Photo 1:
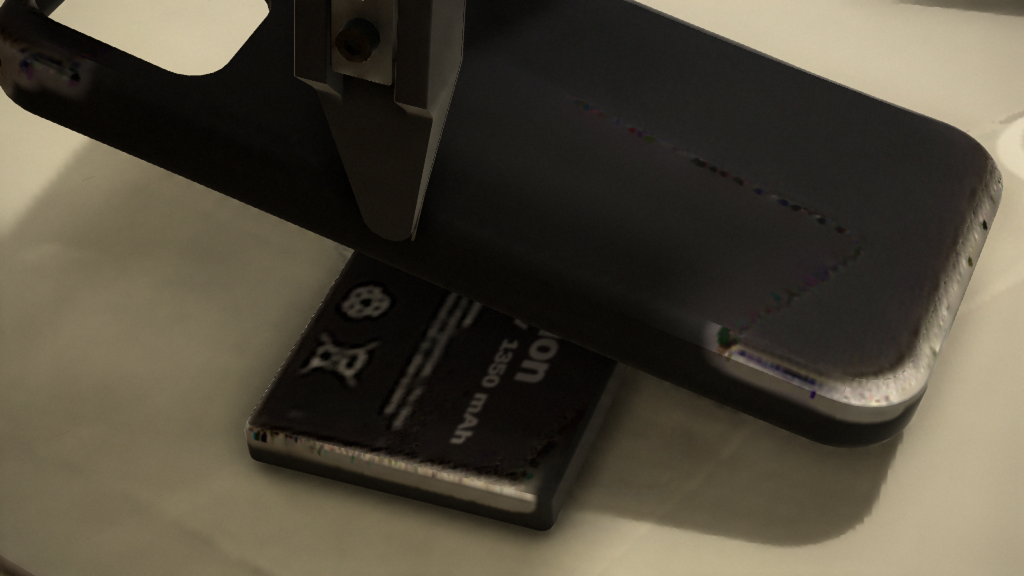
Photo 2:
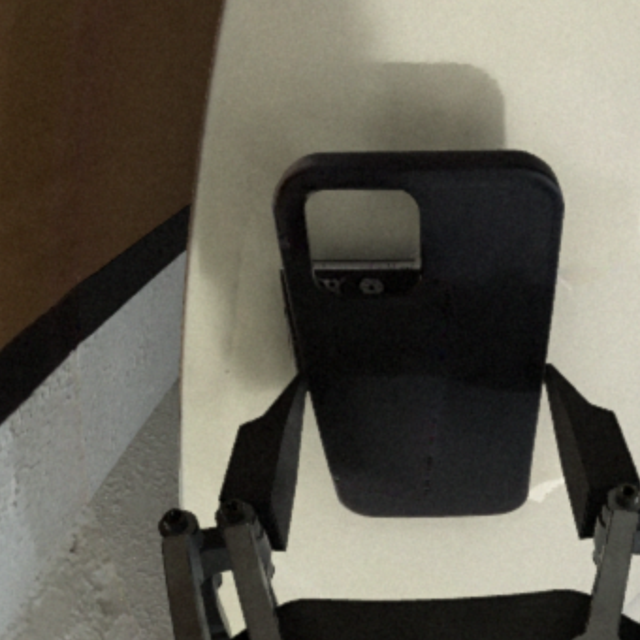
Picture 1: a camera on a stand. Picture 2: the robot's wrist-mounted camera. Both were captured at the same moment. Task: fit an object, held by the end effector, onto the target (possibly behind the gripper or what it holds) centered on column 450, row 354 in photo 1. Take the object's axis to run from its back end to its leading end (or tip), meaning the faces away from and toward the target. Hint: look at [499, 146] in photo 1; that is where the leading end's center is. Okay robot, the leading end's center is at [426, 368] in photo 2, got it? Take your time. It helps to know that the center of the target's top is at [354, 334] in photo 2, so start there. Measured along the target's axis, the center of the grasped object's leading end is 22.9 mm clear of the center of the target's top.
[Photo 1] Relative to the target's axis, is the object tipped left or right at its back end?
Right
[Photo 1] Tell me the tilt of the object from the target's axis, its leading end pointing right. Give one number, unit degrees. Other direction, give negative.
-15
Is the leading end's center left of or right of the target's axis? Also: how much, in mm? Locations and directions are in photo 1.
11.5 mm right
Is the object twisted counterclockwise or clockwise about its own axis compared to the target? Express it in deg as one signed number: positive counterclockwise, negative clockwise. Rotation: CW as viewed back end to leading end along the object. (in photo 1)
0
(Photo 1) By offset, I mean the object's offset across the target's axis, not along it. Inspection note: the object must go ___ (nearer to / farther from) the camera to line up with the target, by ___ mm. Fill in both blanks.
Nearer to, 24.3 mm
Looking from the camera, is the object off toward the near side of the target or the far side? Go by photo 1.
Far side
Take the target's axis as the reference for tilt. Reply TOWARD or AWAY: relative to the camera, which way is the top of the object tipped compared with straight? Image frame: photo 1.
TOWARD
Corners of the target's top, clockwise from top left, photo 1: [365, 224], [654, 283], [548, 503], [235, 428]
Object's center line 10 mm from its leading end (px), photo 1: [510, 101]
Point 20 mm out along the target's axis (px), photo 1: [439, 264]
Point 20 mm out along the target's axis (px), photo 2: [345, 362]
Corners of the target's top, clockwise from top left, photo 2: [276, 265], [423, 265], [429, 395], [294, 392]
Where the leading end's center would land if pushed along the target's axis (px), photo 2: [429, 334]
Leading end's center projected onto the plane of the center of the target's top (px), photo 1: [508, 250]
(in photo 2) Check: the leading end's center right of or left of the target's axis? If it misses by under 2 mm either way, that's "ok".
Right
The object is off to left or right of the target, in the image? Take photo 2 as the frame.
Right
